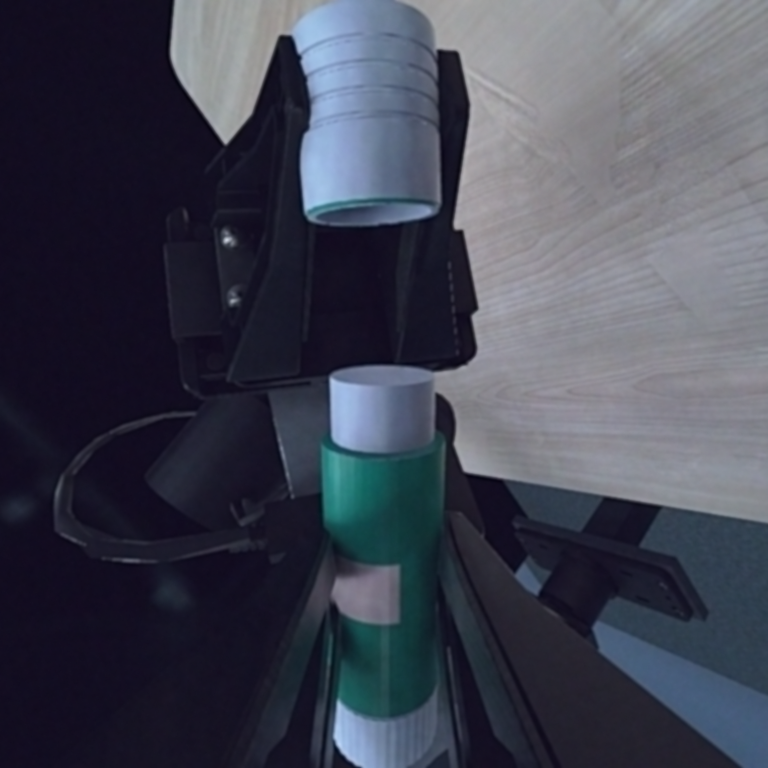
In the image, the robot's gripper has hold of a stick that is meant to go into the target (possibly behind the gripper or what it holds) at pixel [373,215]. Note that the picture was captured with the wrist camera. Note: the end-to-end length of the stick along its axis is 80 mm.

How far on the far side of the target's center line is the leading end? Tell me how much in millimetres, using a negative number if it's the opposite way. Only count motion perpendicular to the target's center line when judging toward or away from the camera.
-3.4
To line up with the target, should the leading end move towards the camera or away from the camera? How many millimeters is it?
3.4 mm away
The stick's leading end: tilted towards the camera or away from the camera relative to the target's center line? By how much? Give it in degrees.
1° towards
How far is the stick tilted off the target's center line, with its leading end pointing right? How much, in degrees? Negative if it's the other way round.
3
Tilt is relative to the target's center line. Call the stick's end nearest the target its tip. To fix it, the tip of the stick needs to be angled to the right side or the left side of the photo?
It needs to be angled to the left side.
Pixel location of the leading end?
(382, 374)
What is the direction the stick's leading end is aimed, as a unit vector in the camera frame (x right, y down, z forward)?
[0.00, -0.98, -0.21]
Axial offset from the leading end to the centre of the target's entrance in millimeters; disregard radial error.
29.3 mm
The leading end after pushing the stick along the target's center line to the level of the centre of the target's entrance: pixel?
(373, 212)
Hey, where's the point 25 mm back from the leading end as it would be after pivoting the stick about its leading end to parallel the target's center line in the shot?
(390, 497)
